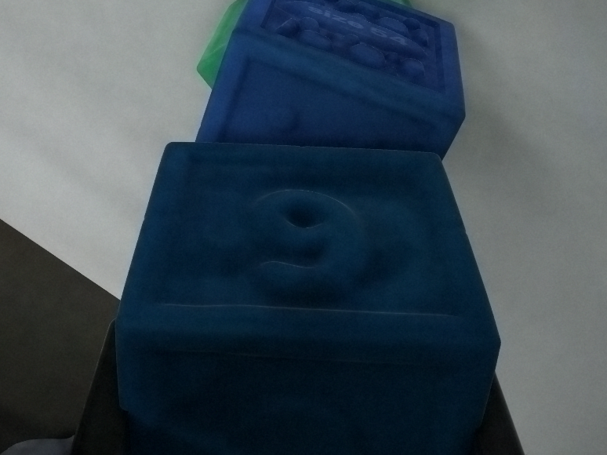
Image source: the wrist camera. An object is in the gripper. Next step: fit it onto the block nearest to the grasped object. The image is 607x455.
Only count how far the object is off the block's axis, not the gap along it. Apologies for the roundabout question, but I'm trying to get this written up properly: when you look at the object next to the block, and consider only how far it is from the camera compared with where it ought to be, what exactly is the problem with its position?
It's too far from the camera
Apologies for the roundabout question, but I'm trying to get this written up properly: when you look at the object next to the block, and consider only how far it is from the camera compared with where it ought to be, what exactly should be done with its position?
Move it closer to the camera
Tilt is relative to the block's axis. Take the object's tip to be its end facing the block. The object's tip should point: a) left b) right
b
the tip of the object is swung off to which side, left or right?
left
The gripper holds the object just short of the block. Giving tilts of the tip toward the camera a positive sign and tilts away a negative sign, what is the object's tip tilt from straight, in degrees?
-2°
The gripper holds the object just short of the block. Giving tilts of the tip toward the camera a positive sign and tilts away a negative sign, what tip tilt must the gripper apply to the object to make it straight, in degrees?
+2°
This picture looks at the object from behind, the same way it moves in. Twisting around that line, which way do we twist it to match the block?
Clockwise.
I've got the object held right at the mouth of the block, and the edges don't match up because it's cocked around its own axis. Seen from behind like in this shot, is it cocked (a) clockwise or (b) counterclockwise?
b
